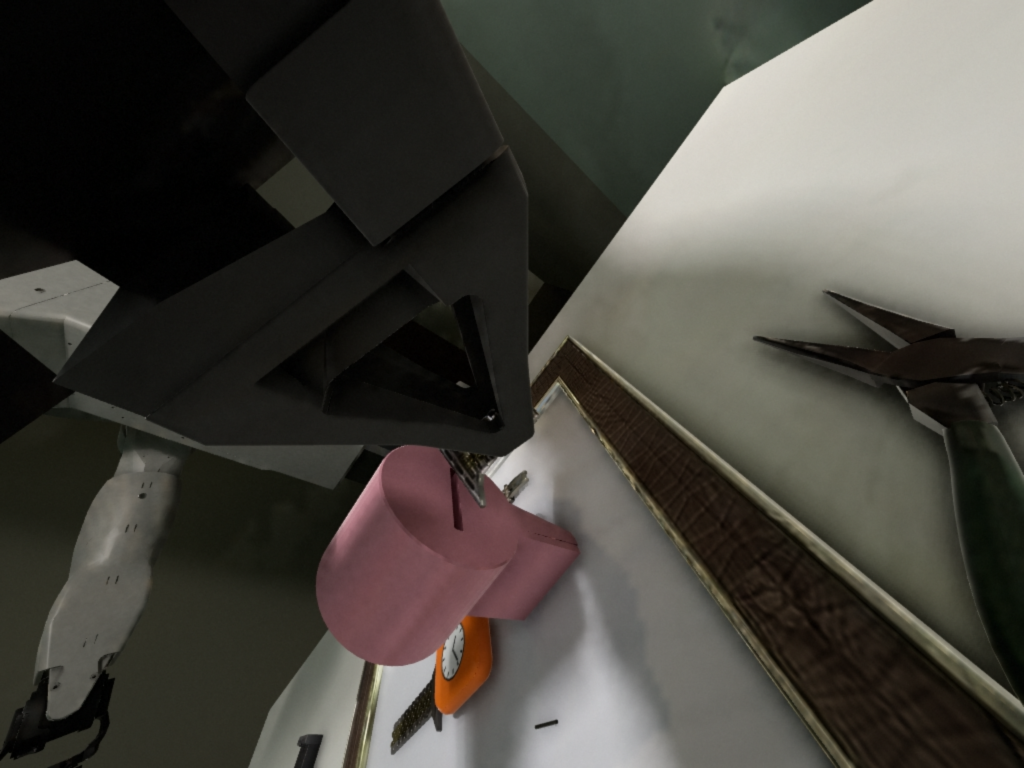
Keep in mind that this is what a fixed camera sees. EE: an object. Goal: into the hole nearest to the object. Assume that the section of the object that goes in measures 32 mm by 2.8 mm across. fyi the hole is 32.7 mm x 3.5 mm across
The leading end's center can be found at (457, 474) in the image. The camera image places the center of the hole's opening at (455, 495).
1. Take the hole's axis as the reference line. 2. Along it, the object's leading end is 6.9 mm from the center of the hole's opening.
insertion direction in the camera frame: [-0.56, 0.81, 0.17]
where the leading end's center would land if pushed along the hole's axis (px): (448, 488)

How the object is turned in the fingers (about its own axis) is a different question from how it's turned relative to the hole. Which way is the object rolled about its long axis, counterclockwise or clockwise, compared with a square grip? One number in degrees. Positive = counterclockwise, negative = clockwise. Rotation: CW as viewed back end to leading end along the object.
19
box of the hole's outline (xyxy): [450, 467, 463, 531]
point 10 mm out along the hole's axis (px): (470, 475)
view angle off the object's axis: 68°

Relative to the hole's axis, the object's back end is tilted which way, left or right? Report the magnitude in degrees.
5° right

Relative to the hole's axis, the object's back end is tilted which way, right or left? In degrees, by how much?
5° right

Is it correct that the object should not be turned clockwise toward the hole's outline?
No
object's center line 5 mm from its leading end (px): (466, 464)

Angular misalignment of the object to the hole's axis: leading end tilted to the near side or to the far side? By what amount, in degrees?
7° to the near side
